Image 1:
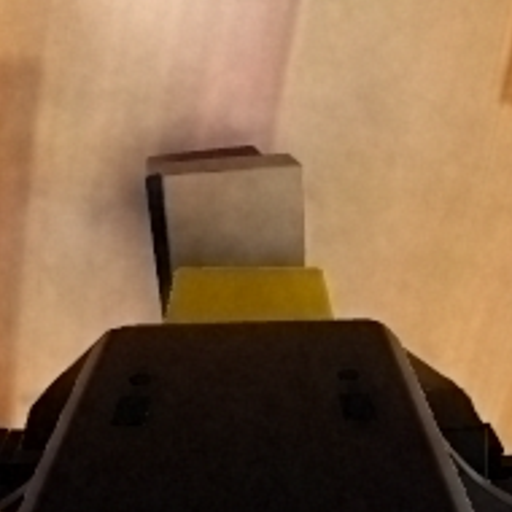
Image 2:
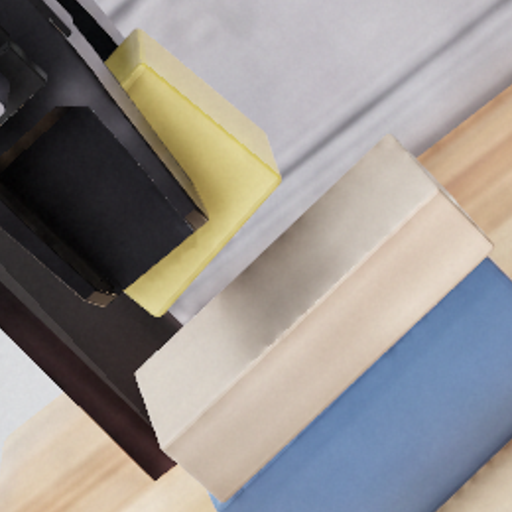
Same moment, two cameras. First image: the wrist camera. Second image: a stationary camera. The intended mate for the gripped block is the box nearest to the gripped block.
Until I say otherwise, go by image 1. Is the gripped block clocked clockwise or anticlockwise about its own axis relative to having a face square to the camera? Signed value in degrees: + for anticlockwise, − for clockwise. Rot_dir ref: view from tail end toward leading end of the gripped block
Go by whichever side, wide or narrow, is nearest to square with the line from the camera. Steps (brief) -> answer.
Across its leading end, its midline runs from (178, 336) to (321, 335)
Square to the camera, that would run from (178, 336) to (321, 334)
So it's rolled about 0°
Answer: 0
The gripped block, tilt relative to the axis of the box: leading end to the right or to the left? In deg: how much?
Right, 9 degrees
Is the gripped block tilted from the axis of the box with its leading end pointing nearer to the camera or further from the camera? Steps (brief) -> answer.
Leading end at (249, 335)
10 mm back along its center line: (250, 362)
If it were straight, that would be at (256, 356)
The difference has a component of 3.1 px further from the camera
At about 4.99 px/mm, that's 3.1 / 4.99 = 0.6 mm
Its tail end leans asin(0.6 / 10) = 3° that way, so its leading end points nearer to the camera
Answer: Nearer
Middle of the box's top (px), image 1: (241, 308)
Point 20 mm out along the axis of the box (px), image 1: (254, 345)
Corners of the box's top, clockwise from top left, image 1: (160, 175), (303, 163), (311, 423), (187, 437)
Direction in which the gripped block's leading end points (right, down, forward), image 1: [-0.03, -0.50, 0.87]
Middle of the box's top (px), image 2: (277, 283)
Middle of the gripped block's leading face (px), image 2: (216, 225)
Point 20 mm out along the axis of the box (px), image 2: (194, 203)
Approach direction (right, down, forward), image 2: [0.66, 0.67, 0.33]
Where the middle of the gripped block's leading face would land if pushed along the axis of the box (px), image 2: (277, 283)
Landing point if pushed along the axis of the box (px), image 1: (240, 308)
